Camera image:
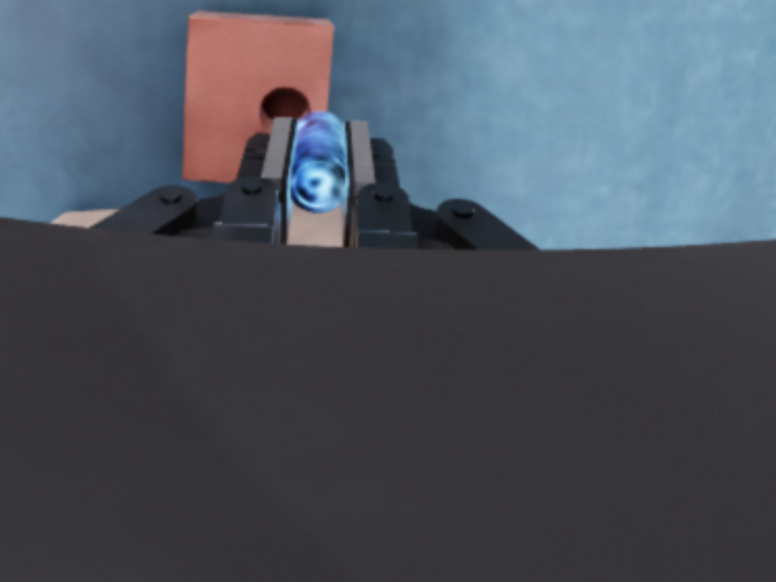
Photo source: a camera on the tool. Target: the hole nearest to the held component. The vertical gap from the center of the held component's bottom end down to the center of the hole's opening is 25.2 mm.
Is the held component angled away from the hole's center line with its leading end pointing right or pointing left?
right

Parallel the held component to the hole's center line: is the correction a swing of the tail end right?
yes

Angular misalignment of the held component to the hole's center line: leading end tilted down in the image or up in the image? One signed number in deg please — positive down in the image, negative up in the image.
-5

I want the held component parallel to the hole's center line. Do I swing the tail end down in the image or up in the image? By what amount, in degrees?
up, 5 degrees

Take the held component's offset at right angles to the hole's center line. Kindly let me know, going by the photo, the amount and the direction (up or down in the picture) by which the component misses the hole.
Down, 2.4 mm

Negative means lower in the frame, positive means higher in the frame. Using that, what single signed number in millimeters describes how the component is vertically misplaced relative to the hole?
-2.4 mm

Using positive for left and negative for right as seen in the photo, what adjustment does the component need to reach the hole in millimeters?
+11.0 mm

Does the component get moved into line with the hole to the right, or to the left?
left
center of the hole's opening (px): [285, 112]
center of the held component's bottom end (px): [320, 136]
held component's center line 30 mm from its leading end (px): [318, 173]
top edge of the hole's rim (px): [284, 86]
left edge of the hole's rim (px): [259, 112]
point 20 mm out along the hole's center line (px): [285, 125]
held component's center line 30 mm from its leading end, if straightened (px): [326, 163]
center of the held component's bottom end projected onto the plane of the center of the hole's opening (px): [315, 118]
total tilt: 7 degrees
